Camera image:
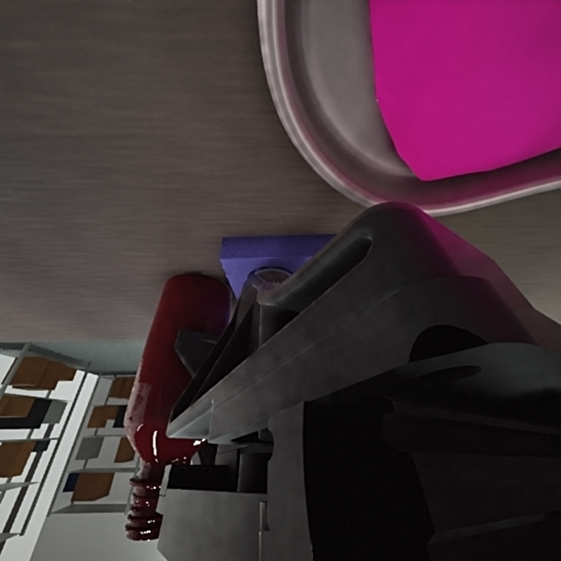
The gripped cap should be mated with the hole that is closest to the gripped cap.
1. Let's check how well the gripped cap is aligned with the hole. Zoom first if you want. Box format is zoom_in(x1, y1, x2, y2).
zoom_in(220, 230, 320, 330)
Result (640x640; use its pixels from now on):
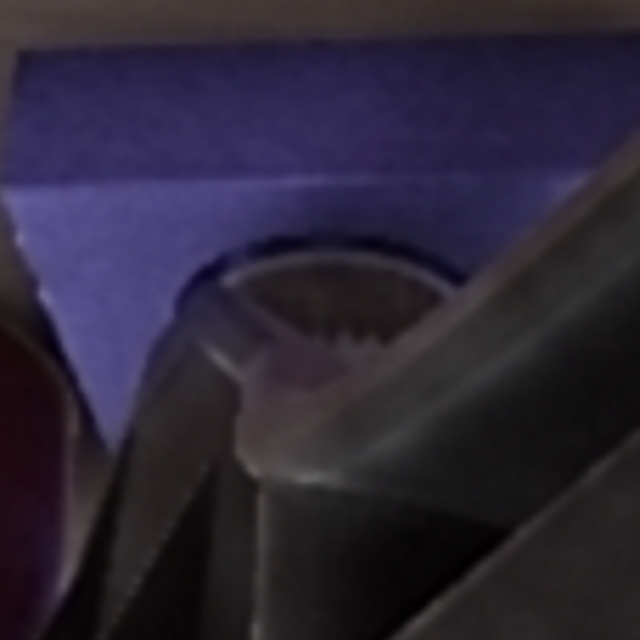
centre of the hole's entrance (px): (330, 321)
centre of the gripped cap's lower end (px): (329, 352)
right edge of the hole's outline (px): (484, 323)
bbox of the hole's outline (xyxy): [175, 232, 485, 397]
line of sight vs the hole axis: 58°
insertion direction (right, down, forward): [-0.01, -0.85, 0.53]
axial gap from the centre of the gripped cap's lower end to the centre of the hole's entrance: 4 mm
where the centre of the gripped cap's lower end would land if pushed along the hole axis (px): (330, 318)
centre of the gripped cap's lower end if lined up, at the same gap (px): (330, 356)
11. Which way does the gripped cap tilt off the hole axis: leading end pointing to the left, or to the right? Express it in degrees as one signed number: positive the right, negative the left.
-1
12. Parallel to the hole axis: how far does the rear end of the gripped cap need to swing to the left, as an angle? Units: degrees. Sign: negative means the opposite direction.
1
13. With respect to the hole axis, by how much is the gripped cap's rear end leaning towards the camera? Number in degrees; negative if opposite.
8
